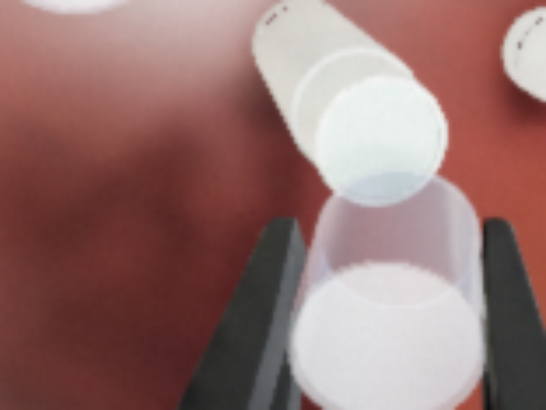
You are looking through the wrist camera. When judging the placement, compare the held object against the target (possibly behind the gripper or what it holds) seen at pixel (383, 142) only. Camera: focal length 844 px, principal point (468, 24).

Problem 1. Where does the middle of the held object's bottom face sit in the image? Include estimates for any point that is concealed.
(398, 240)
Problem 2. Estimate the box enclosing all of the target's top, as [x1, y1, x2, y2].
[315, 77, 447, 207]
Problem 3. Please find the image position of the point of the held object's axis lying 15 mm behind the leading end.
(392, 301)
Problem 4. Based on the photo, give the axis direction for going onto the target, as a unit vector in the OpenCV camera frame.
[-0.34, -0.16, 0.93]
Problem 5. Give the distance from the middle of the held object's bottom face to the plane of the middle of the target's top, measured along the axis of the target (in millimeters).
13.8
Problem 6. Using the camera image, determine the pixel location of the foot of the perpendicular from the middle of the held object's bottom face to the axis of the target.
(405, 169)
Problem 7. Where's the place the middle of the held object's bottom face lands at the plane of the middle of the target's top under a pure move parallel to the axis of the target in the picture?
(377, 207)
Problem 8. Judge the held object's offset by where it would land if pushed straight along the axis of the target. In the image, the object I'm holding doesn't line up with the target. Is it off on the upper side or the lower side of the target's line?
lower
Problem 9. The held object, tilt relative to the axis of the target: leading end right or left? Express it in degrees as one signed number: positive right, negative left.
18
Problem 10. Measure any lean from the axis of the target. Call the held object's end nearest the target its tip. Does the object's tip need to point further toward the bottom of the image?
Yes
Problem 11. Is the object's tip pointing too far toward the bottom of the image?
No
